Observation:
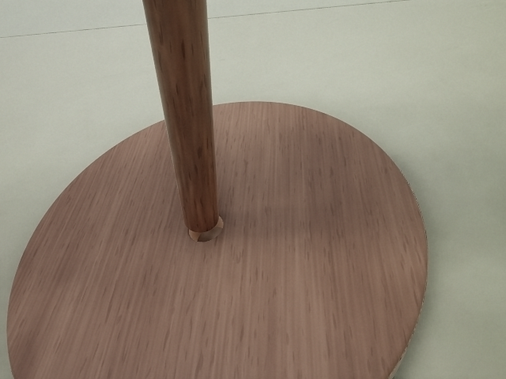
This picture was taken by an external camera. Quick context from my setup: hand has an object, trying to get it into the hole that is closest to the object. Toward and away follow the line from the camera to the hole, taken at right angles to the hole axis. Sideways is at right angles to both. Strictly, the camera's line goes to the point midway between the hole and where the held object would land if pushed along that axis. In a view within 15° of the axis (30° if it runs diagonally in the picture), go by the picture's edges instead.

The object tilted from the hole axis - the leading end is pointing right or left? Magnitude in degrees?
Left, 11°

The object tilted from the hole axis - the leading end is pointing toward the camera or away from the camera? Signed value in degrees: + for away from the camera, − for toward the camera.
7

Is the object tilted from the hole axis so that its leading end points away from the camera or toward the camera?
Away

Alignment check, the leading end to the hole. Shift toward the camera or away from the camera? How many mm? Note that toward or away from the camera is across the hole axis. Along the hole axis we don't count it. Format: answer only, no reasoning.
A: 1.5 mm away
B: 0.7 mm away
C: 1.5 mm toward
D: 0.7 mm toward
B

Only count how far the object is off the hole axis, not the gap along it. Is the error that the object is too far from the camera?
No

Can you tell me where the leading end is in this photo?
[201, 218]

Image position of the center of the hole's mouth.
[205, 225]

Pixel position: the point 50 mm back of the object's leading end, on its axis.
[186, 99]

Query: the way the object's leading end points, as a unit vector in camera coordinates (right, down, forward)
[-0.04, 0.64, 0.77]

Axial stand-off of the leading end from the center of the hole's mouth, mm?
5.2 mm

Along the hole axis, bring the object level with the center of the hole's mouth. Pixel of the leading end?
[205, 227]

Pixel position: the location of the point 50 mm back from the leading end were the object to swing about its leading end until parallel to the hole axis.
[140, 99]

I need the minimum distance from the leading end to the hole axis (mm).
0.7 mm
